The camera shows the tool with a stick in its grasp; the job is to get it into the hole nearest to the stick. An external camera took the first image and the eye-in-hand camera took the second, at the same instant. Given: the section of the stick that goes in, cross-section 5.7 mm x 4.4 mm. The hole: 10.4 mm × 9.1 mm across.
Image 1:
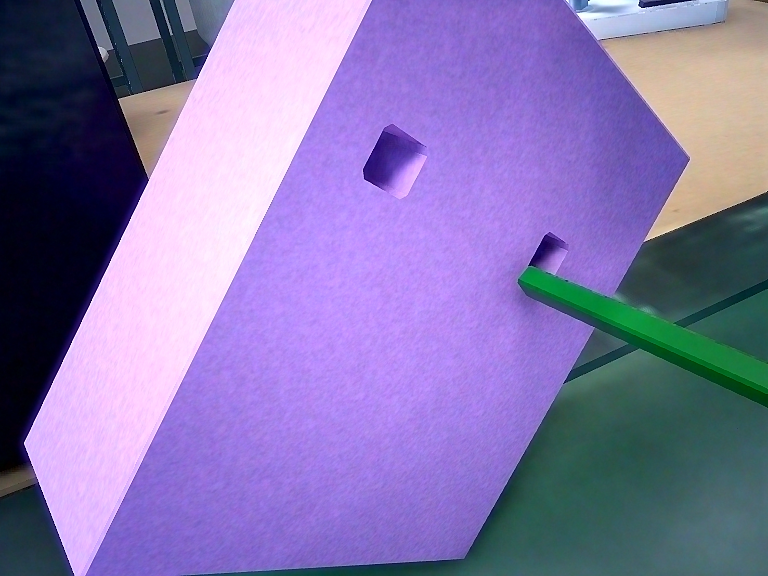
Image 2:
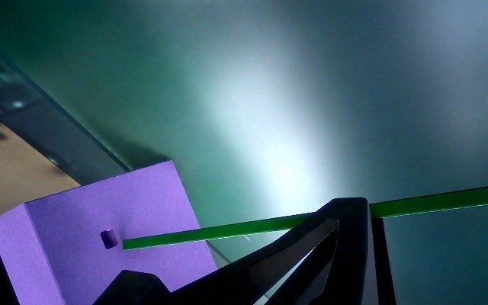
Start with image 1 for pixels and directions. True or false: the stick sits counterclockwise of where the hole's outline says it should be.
False.
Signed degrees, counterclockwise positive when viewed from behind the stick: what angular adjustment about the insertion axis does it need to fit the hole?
+19
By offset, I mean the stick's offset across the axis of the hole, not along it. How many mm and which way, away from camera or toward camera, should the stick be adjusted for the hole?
7.1 mm away from the camera.
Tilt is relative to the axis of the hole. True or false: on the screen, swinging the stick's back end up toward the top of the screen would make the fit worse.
True
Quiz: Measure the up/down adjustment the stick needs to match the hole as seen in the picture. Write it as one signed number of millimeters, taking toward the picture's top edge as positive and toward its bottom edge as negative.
+5.8 mm
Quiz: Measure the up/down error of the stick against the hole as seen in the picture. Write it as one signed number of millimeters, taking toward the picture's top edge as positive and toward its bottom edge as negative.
-5.8 mm
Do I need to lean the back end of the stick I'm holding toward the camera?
No.
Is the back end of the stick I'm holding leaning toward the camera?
Yes.
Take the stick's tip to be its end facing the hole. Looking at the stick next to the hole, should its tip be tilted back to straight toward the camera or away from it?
Its tip should be tilted back toward the camera.
